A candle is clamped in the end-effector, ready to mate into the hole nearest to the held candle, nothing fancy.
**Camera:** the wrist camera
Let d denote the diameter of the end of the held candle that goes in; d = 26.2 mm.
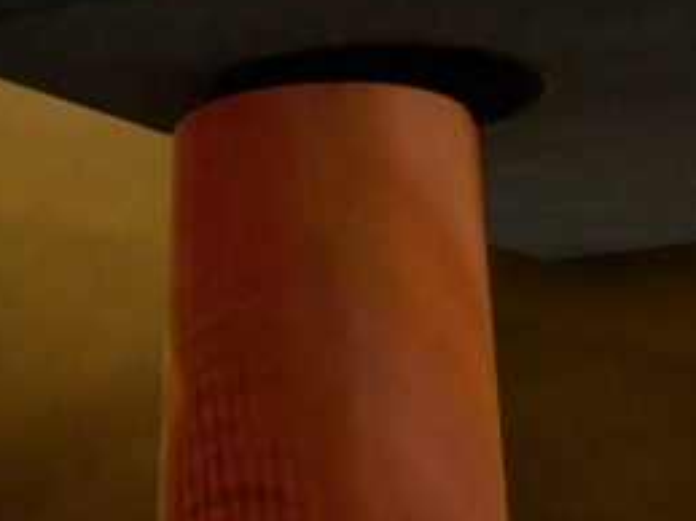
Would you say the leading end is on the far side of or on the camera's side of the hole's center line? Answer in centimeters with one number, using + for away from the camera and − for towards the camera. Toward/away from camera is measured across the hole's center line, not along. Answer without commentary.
0.3
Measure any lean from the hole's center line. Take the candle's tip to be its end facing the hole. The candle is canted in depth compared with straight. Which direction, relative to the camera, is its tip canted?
Away from the camera
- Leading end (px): (324, 129)
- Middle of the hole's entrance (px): (375, 97)
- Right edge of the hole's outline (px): (545, 91)
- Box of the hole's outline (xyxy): [205, 46, 545, 138]
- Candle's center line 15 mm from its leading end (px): (330, 314)
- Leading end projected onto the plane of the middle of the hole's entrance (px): (323, 107)
